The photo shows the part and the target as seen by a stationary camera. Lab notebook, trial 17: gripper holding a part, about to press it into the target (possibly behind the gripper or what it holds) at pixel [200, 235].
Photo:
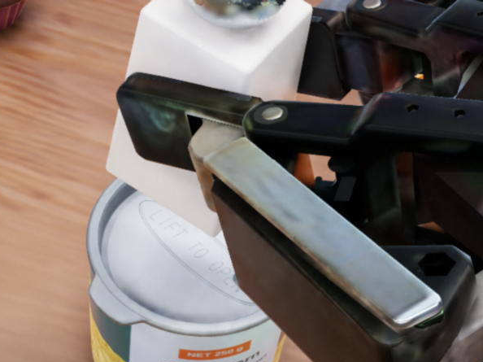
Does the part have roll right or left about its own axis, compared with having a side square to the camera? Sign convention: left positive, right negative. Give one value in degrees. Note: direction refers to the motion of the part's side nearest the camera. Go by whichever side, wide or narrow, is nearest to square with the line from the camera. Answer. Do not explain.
25
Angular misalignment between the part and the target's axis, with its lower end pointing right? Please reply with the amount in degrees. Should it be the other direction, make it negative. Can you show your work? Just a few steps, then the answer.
Lower end at (196, 165)
50 mm back along its center line: (224, 27)
If it were straight, that would be at (211, 22)
The difference has a component of 13.8 px right
At about 4.39 px/mm, that's 13.8 / 4.39 = 3.1 mm
Its tail end leans asin(3.1 / 50) = 4° that way, so its lower end points left
Answer: -4
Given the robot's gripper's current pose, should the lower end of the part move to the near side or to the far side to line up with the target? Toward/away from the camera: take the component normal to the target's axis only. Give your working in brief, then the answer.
Lower end at (196, 165), target at (200, 235)
Gap along the axis ≈ 33.8 mm
Pushed straight in, it lands at (188, 240)
Its miss has a component of 6.0 px to the near side
Scale that way ≈ 2.76 px/mm
Offset = 6.0 / 2.76 = 2.2 mm
Answer: far side
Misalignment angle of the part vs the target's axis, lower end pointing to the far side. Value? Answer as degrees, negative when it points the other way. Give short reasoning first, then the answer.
If it were straight, the part would be seen about 41° from end-on
It's seen about 40° from end-on
Its tail end leans 41 - 40 = 1° to the near side, so its lower end points to the far side
Answer: 1
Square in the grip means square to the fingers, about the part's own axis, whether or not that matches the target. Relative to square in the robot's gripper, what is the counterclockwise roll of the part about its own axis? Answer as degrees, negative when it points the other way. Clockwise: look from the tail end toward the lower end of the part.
0
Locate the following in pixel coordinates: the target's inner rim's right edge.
(301, 247)
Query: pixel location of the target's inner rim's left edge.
(98, 224)
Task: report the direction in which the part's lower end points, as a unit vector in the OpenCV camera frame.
[-0.16, 0.60, 0.78]
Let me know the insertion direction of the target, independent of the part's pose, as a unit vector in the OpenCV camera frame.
[-0.10, 0.63, 0.77]
